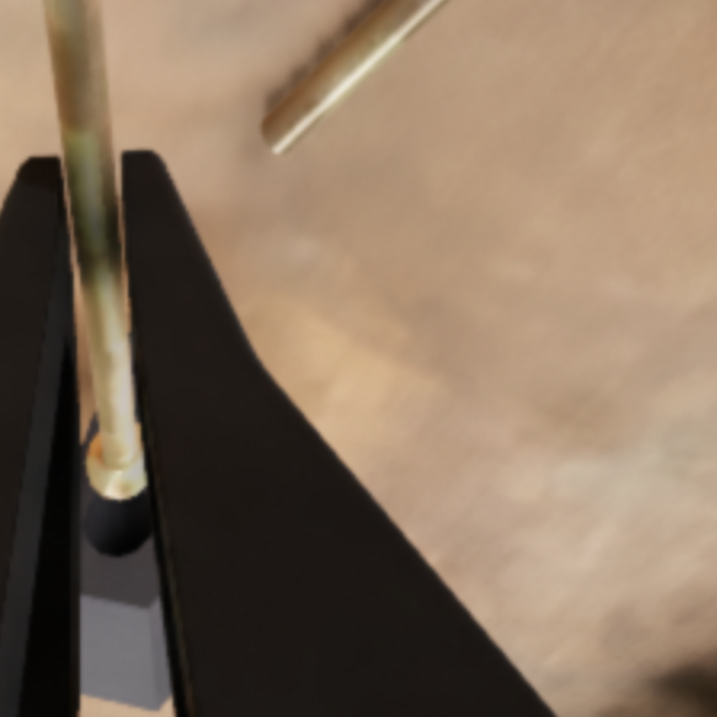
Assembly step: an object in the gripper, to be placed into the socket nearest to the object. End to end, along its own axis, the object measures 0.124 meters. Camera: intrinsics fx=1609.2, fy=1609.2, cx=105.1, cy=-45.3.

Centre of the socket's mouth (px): [119, 519]
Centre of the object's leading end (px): [121, 463]
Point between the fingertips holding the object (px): [95, 200]
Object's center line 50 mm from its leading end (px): [102, 286]
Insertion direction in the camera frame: [0.06, 0.75, 0.66]
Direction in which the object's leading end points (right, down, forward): [0.04, 0.58, 0.81]
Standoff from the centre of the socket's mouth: 19 mm
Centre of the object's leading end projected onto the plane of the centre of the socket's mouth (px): [129, 545]
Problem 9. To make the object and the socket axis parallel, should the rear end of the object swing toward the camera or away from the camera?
Away
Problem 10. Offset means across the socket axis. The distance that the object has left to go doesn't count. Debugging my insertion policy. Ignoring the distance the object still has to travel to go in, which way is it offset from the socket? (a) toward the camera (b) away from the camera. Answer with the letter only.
a
